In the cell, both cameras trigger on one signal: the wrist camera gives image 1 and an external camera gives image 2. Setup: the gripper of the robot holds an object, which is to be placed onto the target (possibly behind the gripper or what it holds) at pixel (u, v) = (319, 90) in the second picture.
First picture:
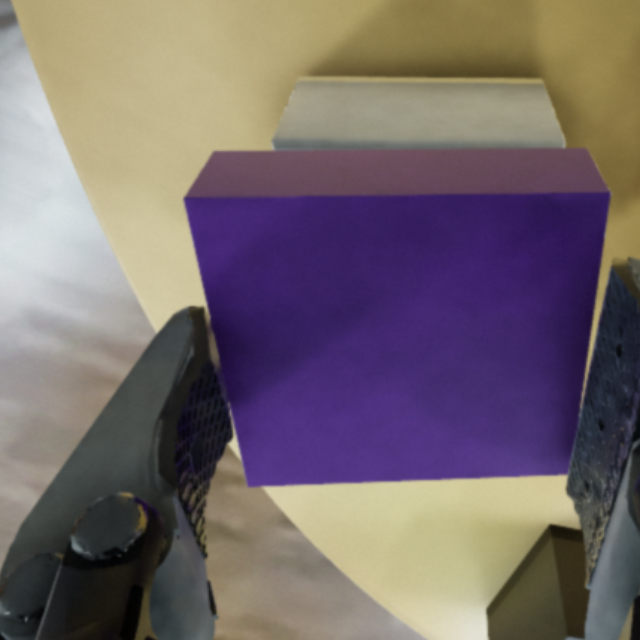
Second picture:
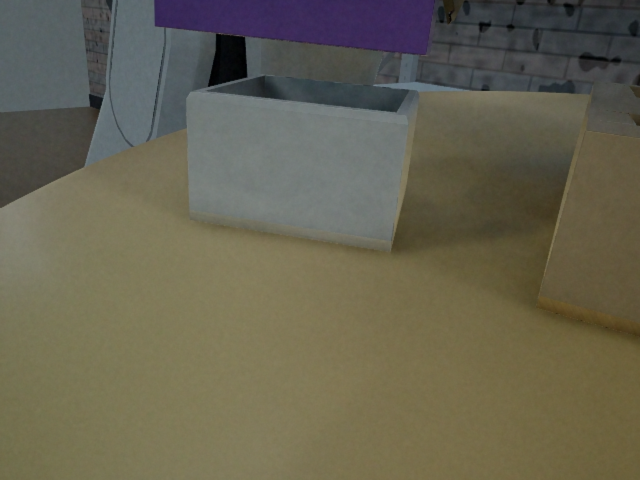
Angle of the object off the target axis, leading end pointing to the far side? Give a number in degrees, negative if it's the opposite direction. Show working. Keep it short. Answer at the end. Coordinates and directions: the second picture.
If it were straight, the object would be seen about 88° from end-on
It's seen about 90° from end-on
Its tail end leans 90 - 88 = 2° to the far side, so its leading end points to the near side
Final answer: -2

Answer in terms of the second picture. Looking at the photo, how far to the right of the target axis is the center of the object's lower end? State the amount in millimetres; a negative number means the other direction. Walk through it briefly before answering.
Leading end at (314, 44), target at (319, 90)
Gap along the axis ≈ 12.9 mm
Pushed straight on, it lands at (311, 89)
Its miss has a component of 7.4 px left
Scale that way ≈ 3.32 px/mm
Offset = 7.4 / 3.32 = 2.2 mm
Final answer: -2.2

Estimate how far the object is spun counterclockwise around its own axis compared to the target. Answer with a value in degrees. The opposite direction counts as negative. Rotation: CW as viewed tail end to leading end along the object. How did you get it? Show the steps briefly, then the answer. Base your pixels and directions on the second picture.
Across its leading end, its midline runs from (209, 32) to (428, 56)
Matched to the target, that would run from (209, 32) to (428, 56)
So it's rolled about 0°
Final answer: 0

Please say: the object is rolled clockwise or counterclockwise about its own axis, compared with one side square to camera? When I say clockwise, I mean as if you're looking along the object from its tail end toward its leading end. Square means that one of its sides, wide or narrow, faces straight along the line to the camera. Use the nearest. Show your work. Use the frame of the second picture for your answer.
Across its leading end, its midline runs from (209, 32) to (428, 56)
Square to the camera, that would run from (201, 31) to (425, 55)
So it's rolled about 13° clockwise
Final answer: Clockwise

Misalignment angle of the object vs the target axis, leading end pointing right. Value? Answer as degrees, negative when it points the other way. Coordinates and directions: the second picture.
-1

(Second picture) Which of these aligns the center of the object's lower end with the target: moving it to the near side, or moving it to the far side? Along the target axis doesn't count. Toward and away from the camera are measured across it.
Near side
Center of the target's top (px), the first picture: (421, 265)
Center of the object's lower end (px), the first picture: (408, 299)
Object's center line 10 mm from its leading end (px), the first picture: (407, 331)
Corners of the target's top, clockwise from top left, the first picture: (270, 145), (566, 146), (541, 359), (302, 362)
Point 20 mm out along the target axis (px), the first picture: (420, 326)
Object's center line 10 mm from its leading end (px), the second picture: (318, 6)
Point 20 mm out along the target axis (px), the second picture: (324, 18)
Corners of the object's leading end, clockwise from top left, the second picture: (153, 26), (426, 55), (429, 56), (246, 36)
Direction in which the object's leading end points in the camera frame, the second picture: [-0.10, 0.93, 0.35]
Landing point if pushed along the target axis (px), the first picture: (410, 261)
